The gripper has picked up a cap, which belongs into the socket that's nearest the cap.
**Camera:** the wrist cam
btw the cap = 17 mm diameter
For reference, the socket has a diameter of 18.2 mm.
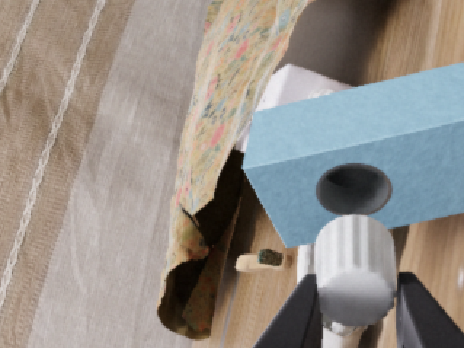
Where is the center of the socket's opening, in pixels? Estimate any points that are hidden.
(354, 191)
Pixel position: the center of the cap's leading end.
(354, 248)
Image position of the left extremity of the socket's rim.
(319, 192)
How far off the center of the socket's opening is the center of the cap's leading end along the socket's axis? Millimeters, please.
27 mm
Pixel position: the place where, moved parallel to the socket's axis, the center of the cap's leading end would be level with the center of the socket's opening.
(352, 164)
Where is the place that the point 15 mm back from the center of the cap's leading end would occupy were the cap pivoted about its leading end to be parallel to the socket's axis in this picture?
(356, 305)
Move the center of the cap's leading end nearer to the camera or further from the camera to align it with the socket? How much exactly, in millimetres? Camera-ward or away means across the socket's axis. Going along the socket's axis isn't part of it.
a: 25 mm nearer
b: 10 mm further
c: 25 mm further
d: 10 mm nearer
b
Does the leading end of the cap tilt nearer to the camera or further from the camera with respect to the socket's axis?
further
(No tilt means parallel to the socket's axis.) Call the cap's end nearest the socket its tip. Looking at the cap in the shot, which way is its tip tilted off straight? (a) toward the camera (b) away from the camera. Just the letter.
b
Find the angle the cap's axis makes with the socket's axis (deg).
17°
